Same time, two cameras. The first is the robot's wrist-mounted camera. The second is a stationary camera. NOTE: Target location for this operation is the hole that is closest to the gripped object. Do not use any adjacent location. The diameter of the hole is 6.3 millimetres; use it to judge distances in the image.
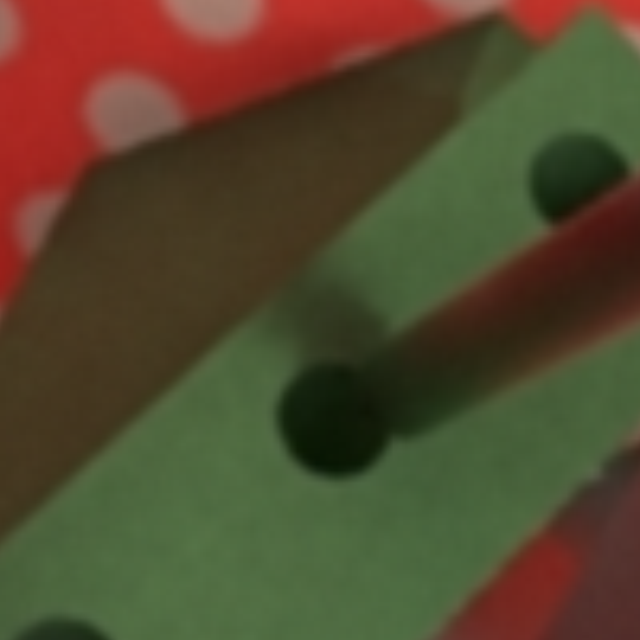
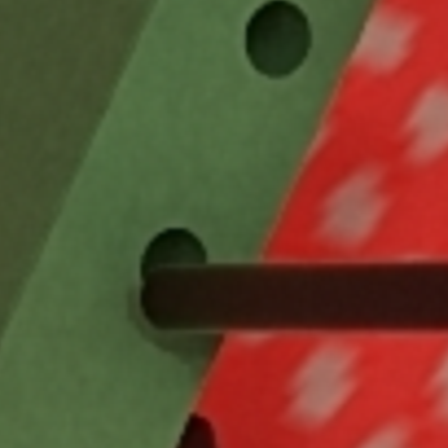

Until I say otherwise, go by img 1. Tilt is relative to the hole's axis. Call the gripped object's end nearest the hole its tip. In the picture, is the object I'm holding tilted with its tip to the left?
No
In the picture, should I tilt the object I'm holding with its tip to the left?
Yes
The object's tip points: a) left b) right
b
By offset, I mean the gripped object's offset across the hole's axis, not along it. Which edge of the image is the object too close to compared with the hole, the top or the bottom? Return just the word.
top
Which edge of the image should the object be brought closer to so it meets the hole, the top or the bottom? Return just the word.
bottom
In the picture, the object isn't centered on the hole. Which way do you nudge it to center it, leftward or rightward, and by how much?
Leftward, 3 mm
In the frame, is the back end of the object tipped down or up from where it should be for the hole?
down
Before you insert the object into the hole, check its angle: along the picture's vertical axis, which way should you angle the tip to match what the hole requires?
Down
